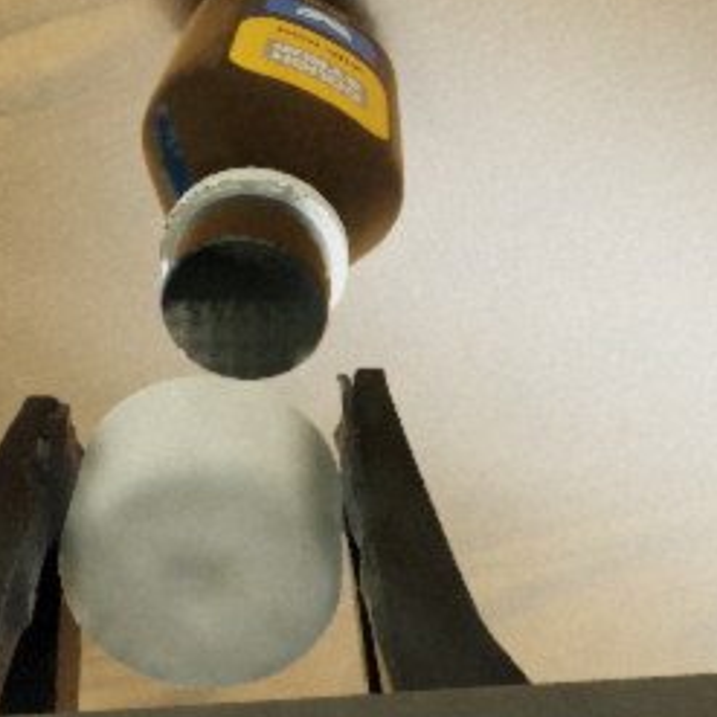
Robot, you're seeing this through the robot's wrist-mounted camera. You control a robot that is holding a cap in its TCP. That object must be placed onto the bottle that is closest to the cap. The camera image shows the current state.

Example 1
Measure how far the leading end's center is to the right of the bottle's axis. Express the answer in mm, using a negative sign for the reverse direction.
0.2

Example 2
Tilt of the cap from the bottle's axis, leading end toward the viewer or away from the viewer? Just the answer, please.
Away

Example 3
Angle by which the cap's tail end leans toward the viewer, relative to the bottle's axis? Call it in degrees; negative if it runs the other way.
5

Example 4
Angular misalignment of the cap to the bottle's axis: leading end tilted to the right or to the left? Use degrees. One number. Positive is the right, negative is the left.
-2

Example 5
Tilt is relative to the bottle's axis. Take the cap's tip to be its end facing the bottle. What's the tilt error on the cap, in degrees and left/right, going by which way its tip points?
2° left

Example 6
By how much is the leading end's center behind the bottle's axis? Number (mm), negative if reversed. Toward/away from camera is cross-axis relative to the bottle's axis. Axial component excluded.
0.2
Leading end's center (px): [209, 489]
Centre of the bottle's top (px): [243, 312]
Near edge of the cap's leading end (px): [231, 377]
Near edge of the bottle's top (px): [257, 238]
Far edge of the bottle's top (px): [229, 382]
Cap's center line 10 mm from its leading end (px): [202, 546]
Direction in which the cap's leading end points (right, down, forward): [0.07, -0.31, 0.95]

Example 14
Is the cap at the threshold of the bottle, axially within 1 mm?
No
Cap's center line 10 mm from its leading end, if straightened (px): [197, 552]
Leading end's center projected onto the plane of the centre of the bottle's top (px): [244, 313]
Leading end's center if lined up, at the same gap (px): [208, 487]
